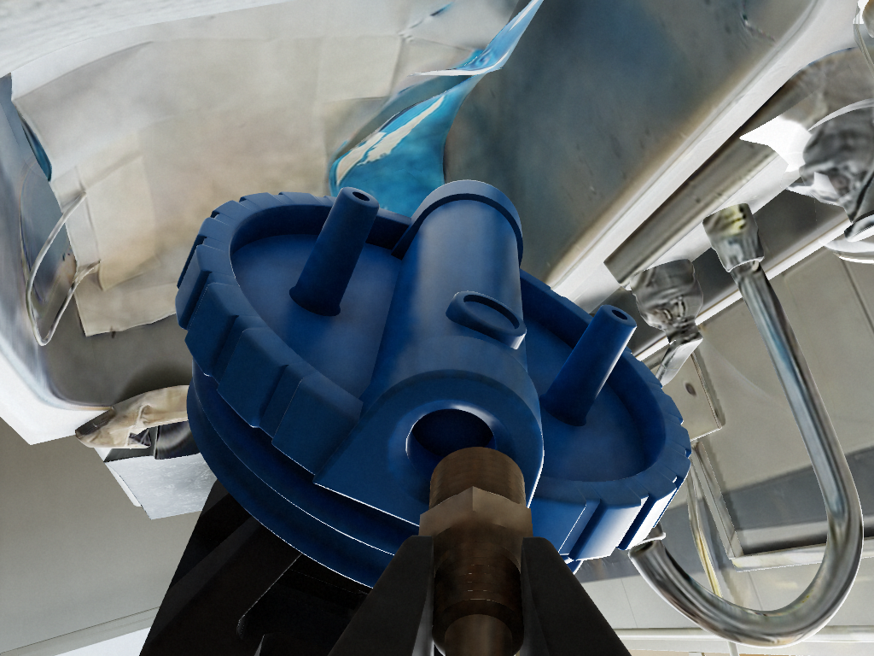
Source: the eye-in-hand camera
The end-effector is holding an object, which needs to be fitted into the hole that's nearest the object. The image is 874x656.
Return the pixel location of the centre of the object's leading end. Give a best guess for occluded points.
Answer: [477, 482]
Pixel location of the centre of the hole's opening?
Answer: [450, 455]
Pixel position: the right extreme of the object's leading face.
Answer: [524, 484]
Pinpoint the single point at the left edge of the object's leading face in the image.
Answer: [430, 480]
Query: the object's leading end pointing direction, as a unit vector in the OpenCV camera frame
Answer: [0.03, -0.47, 0.88]
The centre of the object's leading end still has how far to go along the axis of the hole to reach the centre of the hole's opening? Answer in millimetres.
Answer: 7.2 mm
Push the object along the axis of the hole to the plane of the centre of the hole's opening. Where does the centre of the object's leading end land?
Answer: [477, 455]
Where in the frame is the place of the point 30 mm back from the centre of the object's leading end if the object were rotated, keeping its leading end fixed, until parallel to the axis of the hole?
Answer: [474, 630]
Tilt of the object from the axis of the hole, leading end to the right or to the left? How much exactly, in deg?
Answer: left, 1°
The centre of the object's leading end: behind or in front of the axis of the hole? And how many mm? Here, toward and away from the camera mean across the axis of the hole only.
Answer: in front, 0.2 mm
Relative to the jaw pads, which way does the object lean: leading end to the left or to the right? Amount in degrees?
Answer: 0°
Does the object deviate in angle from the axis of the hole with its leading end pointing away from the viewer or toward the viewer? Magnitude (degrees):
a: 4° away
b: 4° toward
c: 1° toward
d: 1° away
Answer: b
